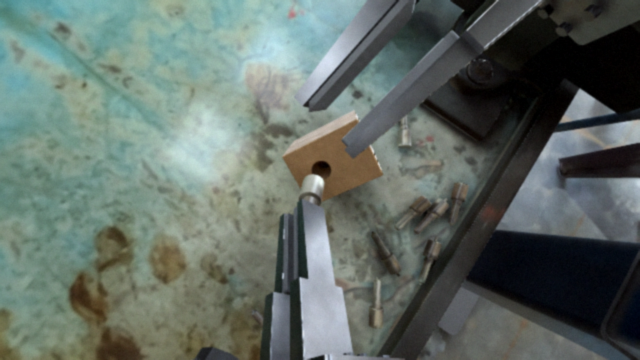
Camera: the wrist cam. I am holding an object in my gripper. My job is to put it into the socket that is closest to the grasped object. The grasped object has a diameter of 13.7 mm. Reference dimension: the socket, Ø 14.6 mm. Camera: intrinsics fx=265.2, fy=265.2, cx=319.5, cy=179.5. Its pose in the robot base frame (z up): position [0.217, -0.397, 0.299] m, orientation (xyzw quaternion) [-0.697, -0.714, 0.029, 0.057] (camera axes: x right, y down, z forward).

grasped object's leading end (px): (313, 182)
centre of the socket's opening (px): (321, 170)
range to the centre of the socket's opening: 19.5 cm
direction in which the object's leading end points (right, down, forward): [0.12, -0.63, 0.76]
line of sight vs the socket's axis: 20 degrees
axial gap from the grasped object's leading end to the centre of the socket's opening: 0.0252 m
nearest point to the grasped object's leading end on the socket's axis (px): (318, 183)
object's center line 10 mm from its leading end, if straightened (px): (312, 188)
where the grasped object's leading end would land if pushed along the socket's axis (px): (317, 169)
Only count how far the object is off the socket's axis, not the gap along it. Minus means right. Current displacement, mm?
2.9 mm
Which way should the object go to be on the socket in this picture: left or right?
right
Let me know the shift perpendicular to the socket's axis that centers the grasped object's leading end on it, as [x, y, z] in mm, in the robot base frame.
[0.5, 2.9, 0.1]
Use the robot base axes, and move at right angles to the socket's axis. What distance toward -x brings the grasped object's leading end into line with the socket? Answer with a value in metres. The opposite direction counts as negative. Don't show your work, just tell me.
-0.0005
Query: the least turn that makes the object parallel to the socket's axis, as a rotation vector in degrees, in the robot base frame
[-3, -18, -1]
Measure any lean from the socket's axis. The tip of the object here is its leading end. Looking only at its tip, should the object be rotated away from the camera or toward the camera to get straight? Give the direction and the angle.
Away from the camera, 18°
